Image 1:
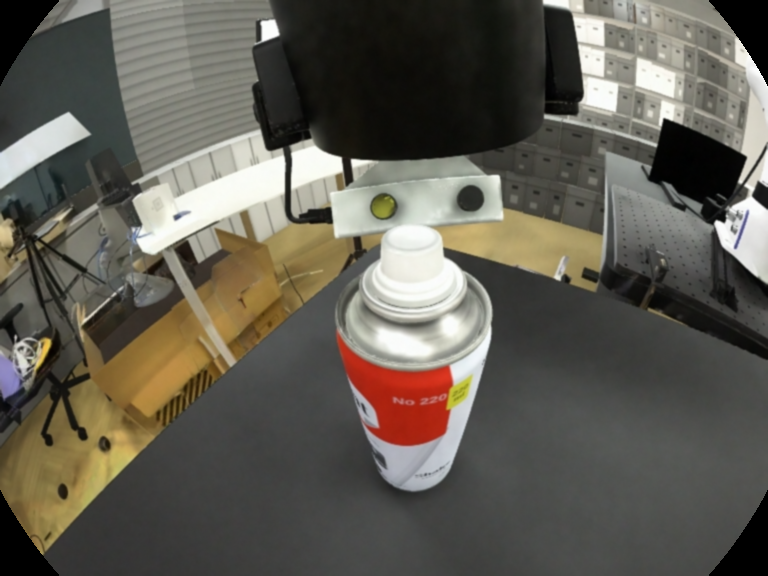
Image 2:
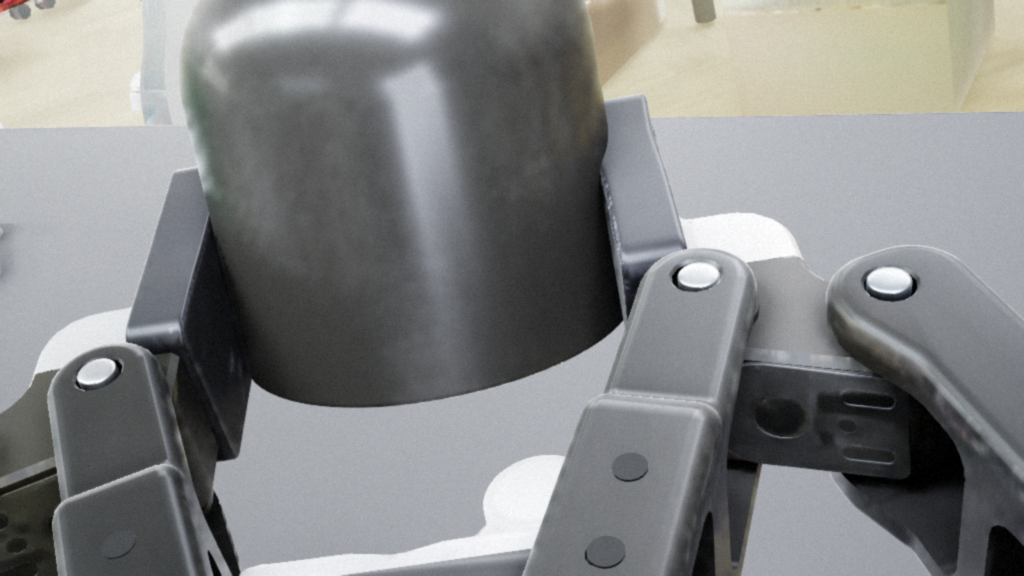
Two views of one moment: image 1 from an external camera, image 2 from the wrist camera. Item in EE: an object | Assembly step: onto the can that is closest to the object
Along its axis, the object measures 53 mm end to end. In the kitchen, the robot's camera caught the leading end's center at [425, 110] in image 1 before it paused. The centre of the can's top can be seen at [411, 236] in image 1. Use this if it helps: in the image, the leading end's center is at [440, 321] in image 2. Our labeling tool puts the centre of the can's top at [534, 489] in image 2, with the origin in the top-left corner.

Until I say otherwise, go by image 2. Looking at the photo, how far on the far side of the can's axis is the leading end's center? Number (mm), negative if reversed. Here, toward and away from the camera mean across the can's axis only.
0.0
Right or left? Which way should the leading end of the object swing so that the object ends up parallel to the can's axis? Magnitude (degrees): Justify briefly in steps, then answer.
Leading end at [440, 321]
30 mm back along its center line: [397, 104]
If it were straight, that would be at [370, 124]
The difference has a component of 31.6 px right
At about 8.0 px/mm, that's 31.6 / 8.0 = 4.0 mm
Its upper end leans asin(4.0 / 30) = 8° that way, so its leading end points left
=> Right, 8 degrees
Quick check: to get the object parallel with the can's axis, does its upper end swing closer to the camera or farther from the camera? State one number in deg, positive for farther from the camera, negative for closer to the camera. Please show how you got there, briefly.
If it were straight, the object would be seen about 59° from end-on
It's seen about 70° from end-on
Its upper end leans 70 - 59 = 11° farther from the camera, so its leading end points closer to the camera
=> -11
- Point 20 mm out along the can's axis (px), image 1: [408, 164]
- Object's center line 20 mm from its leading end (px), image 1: [412, 27]
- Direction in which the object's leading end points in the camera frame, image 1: [0.18, 0.62, 0.76]
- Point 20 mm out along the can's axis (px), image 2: [499, 384]
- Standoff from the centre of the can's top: 33.1 mm
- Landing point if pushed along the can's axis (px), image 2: [504, 499]
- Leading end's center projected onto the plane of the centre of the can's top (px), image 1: [428, 234]
